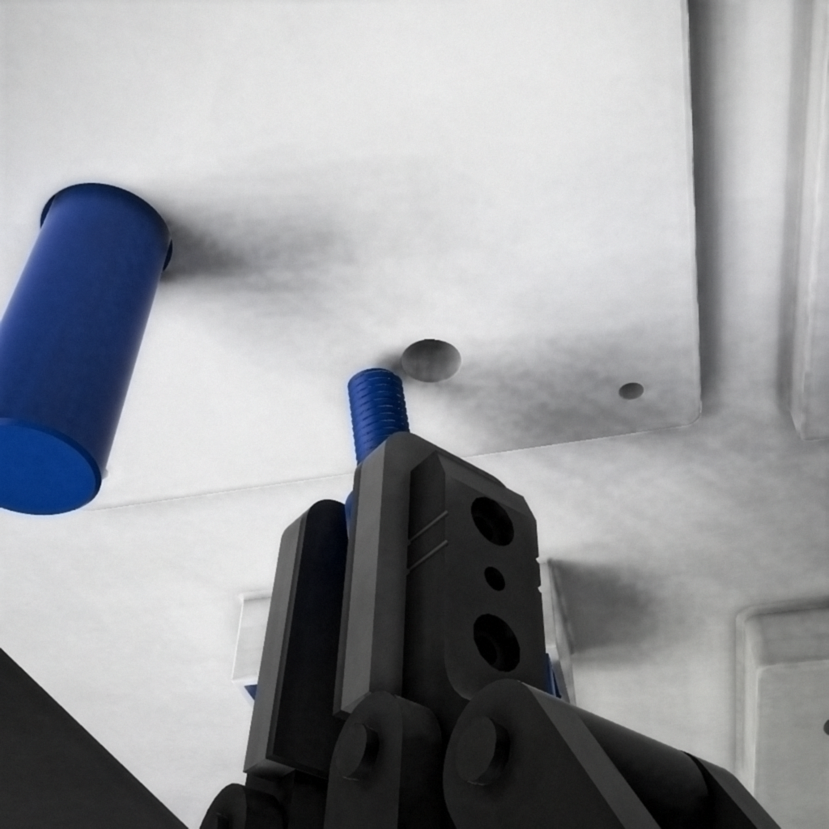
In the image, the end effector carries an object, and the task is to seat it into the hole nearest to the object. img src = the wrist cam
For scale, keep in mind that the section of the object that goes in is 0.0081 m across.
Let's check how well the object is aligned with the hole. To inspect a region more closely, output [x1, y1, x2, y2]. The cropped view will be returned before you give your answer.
[170, 230, 480, 540]
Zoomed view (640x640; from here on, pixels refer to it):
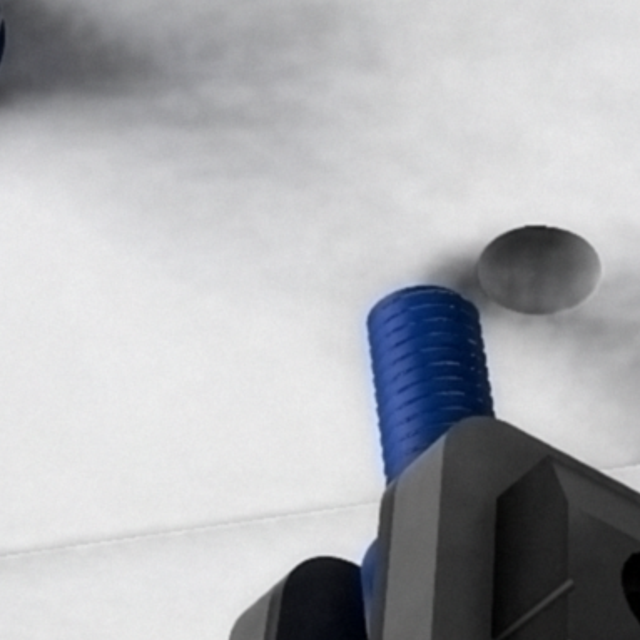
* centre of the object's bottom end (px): (422, 318)
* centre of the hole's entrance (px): (539, 272)
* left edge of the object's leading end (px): (365, 323)
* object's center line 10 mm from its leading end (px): (438, 431)
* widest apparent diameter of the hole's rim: 121 px
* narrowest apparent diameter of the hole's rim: 87 px
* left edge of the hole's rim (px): (478, 270)
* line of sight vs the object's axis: 52°
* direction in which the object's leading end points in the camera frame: [-0.13, -0.80, 0.59]
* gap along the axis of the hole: 4.7 mm
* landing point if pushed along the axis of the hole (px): (424, 272)
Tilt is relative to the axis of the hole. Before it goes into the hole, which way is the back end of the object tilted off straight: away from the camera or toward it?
The back end is tilted 7° away from the camera.
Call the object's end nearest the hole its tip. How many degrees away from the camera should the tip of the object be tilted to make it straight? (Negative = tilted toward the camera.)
7°
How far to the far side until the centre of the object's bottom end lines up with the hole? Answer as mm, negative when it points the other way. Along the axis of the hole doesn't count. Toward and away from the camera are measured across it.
-0.3
